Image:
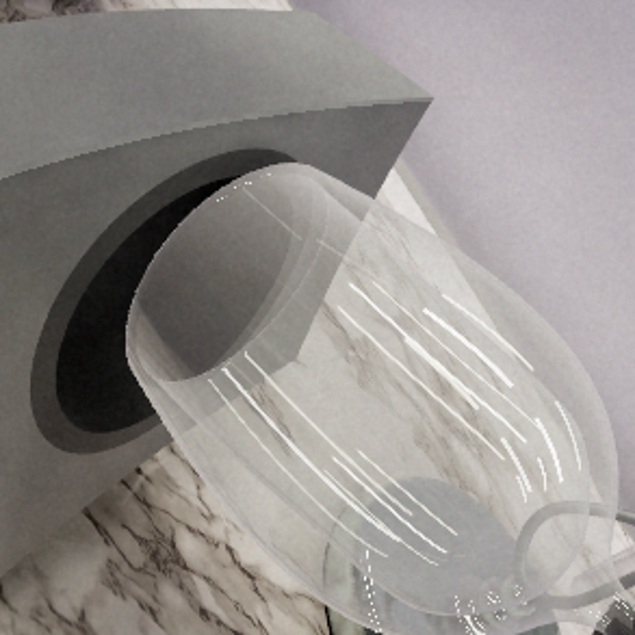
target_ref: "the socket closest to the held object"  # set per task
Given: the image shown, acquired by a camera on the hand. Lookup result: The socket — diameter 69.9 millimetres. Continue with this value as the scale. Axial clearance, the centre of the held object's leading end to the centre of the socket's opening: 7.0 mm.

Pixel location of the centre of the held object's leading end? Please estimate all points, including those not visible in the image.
(234, 280)

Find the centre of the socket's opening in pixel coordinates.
(182, 311)

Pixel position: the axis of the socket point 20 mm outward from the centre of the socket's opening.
(238, 367)

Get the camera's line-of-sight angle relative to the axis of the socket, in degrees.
61

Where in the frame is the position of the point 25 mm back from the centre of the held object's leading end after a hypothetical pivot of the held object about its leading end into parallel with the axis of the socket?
(312, 352)

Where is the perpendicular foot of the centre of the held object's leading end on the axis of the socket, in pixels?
(200, 330)

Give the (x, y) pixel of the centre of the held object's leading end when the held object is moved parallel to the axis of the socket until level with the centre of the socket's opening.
(215, 262)

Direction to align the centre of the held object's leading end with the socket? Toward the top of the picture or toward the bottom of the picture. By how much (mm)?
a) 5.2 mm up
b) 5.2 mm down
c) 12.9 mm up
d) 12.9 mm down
d

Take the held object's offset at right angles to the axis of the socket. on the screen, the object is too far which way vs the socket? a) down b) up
b

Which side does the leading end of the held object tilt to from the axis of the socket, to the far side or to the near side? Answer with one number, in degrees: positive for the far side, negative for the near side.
3

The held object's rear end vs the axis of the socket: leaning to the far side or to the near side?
Near side

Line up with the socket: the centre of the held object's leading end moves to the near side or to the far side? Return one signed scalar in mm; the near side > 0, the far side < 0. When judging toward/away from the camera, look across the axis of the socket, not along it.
-3.8

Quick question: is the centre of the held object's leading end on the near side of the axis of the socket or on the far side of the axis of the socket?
Near side
